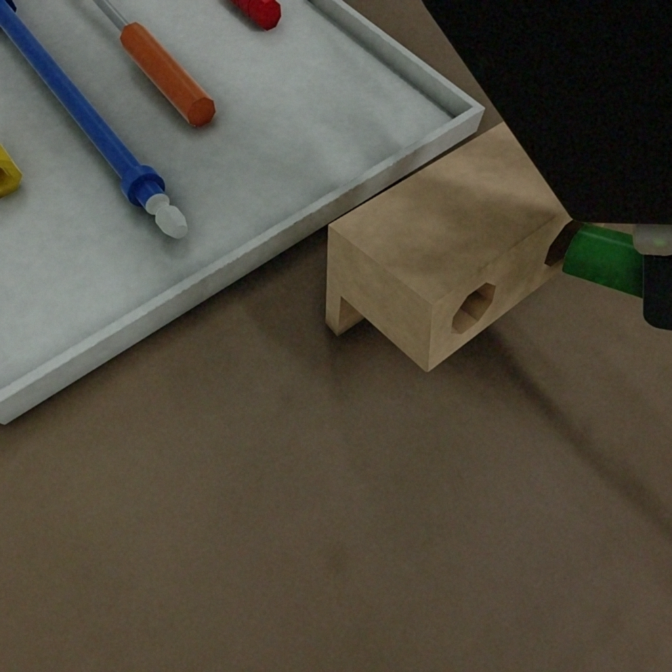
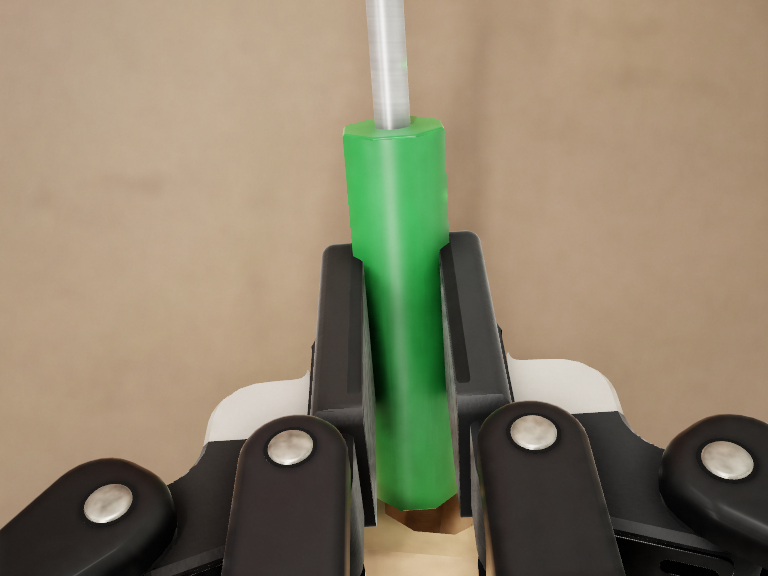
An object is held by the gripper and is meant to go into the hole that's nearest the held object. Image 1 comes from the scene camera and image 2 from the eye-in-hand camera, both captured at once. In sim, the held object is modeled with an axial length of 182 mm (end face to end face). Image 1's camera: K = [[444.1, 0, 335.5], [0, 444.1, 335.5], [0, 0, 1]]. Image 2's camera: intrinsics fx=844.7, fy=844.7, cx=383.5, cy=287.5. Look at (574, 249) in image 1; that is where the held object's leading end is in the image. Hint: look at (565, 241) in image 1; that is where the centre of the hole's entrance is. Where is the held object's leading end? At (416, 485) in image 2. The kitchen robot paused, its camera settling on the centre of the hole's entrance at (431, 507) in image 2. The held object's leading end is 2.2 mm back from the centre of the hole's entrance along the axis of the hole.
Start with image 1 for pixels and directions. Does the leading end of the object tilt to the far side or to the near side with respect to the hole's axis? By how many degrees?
3 degrees to the near side
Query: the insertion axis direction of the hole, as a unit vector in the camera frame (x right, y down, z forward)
[-0.60, -0.59, 0.54]
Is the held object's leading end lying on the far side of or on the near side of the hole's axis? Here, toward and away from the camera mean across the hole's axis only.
Far side
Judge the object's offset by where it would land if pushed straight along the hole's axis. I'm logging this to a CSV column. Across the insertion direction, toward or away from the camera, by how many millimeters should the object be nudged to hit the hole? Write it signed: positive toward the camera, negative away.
4
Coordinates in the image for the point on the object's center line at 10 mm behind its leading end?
(612, 260)
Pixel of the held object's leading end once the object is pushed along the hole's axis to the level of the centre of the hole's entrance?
(567, 245)
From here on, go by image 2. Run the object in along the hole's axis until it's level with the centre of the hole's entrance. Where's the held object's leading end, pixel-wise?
(414, 497)
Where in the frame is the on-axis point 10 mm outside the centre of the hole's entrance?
(438, 452)
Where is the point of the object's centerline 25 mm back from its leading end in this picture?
(407, 350)
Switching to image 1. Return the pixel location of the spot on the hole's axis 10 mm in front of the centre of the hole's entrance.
(598, 259)
